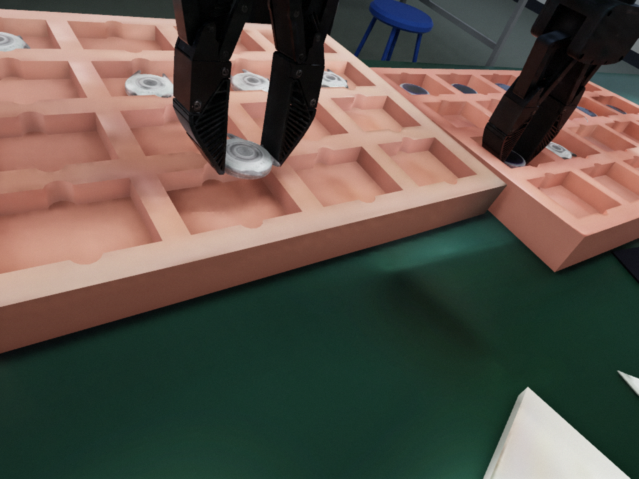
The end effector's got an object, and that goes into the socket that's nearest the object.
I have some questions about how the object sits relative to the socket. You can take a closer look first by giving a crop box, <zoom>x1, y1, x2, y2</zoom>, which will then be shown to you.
<zoom>150, 10, 400, 260</zoom>
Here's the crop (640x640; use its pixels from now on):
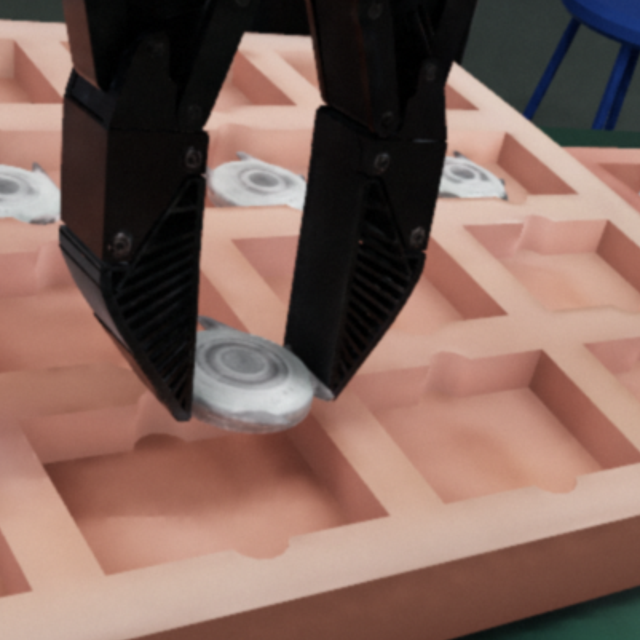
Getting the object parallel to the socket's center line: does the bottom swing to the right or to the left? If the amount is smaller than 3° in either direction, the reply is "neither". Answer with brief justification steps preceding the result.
Bottom at (236, 393)
10 mm back along its center line: (242, 362)
If it were straight, that would be at (240, 363)
The difference has a component of 1.3 px to the right
At about 3.72 px/mm, that's 1.3 / 3.72 = 0.3 mm
Its top leans asin(0.3 / 10) = 2° that way, so its bottom points to the left
So: neither
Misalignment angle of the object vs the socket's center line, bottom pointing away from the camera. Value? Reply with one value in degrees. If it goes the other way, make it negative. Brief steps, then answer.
If it were straight, the object would be seen about 55° from end-on
It's seen about 57° from end-on
Its top leans 57 - 55 = 2° further from the camera, so its bottom points nearer to the camera
So: -2
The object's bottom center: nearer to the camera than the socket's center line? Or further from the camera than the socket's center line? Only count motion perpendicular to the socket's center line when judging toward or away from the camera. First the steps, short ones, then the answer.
Bottom at (236, 393), socket at (207, 470)
Gap along the axis ≈ 9.7 mm
Pushed straight in, it lands at (231, 421)
Its miss has a component of 52.8 px further from the camera
Scale that way ≈ 2.2 px/mm
Offset = 52.8 / 2.2 = 24.0 mm
So: Further
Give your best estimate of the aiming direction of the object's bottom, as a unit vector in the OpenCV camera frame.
[-0.28, 0.72, 0.63]
